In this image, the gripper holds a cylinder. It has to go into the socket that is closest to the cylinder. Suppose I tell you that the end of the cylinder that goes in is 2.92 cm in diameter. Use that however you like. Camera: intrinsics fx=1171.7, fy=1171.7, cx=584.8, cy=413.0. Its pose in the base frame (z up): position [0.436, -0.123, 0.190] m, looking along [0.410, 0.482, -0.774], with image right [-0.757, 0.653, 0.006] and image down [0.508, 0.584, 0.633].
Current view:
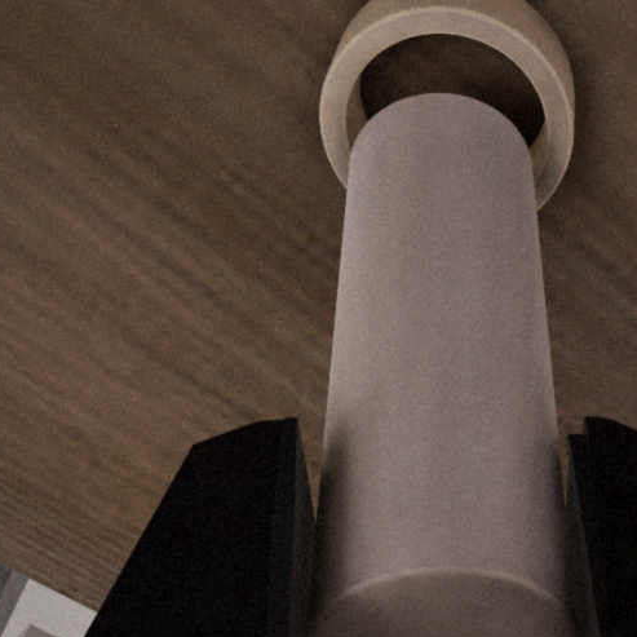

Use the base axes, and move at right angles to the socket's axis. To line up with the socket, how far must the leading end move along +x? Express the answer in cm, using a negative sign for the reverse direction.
-0.37
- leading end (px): [441, 172]
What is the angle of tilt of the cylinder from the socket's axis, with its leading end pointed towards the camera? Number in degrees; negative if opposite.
5
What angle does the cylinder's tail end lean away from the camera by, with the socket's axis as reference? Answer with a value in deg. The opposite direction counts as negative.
5
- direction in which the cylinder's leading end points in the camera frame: [-0.09, -0.71, 0.69]
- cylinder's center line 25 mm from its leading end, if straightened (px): [426, 255]
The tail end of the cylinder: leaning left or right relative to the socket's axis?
right
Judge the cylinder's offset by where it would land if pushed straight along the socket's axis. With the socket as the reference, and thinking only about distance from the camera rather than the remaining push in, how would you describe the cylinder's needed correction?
Closer to the camera
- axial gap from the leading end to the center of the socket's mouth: 0.43 cm
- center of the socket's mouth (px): [446, 133]
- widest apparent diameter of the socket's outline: 207 px
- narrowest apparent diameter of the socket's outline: 185 px
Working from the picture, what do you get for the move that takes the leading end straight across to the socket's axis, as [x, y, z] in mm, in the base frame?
[-3.7, -3.1, 0.0]
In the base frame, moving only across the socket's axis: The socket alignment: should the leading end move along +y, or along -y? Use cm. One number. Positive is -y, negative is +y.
0.31
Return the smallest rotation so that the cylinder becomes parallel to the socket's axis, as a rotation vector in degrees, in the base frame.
[8, -1, 0]
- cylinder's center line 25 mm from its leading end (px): [442, 270]
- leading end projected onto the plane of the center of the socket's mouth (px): [444, 160]
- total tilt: 8 degrees
